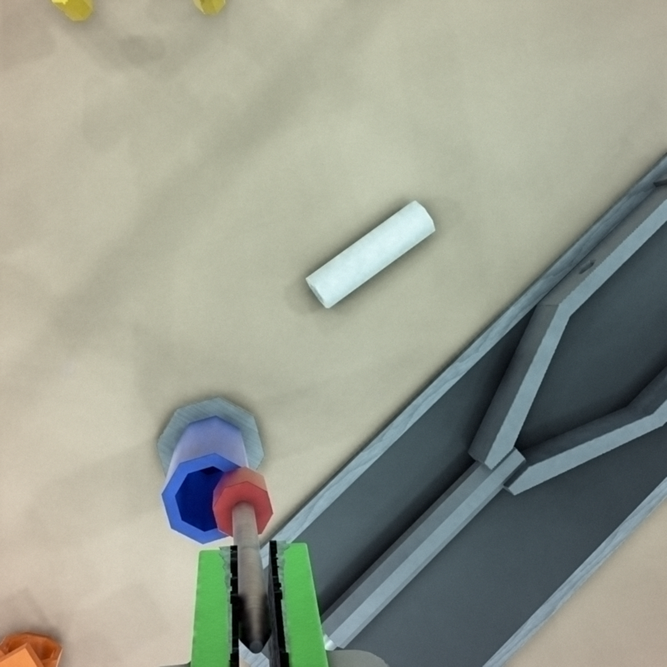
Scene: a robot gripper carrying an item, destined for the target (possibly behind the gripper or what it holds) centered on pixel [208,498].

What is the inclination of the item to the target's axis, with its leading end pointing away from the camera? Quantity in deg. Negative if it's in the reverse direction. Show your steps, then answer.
If it were straight, the item would be seen about 16° from end-on
It's seen about 15° from end-on
Its rear end leans 16 - 15 = 1° closer to the camera, so its leading end points farther from the camera
So: 1

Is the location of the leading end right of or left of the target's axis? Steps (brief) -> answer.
Leading end at (241, 493), target at (208, 498)
Gap along the axis ≈ 0.3 mm
Pushed straight in, it lands at (241, 493)
Its miss has a component of 32.9 px right
Scale that way ≈ 2.91 px/mm
Offset = 32.9 / 2.91 = 11.3 mm
So: right

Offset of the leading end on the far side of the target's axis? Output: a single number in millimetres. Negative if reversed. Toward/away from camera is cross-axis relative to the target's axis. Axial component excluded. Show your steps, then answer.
Leading end at (241, 493), target at (208, 498)
Gap along the axis ≈ 0.3 mm
Pushed straight in, it lands at (241, 493)
Its miss has a component of 3.3 px closer to the camera
Scale that way ≈ 2.83 px/mm
Offset = 3.3 / 2.83 = 1.2 mm
So: -1.2

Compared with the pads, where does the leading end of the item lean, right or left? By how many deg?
left, 1°

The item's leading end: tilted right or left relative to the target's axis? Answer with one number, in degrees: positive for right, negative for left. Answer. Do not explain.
0

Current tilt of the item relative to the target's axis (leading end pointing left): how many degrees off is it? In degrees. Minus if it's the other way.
0
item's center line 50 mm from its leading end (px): (246, 541)
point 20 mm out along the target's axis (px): (207, 517)
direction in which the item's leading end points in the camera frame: [-0.16, -0.04, 0.99]
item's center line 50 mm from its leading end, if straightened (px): (247, 544)
